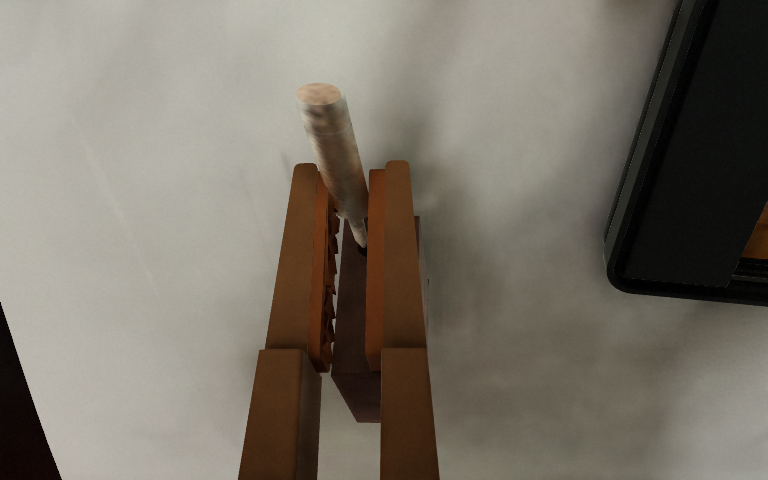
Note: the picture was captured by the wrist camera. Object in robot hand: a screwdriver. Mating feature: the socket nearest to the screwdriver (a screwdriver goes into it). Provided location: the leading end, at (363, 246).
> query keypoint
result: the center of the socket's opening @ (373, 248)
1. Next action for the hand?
Swing the screwdriver's tail end 6° further from the camera, pivoting on its leading end. Move the screwdriver 2.0 mm to the right and 3.4 mm further from the camera. Then push it straight in.
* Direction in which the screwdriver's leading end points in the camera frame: [0.09, 0.39, 0.92]
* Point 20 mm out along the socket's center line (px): (361, 203)
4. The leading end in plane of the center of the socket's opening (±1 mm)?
No
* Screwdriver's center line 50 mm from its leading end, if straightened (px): (321, 98)
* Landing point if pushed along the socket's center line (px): (368, 263)
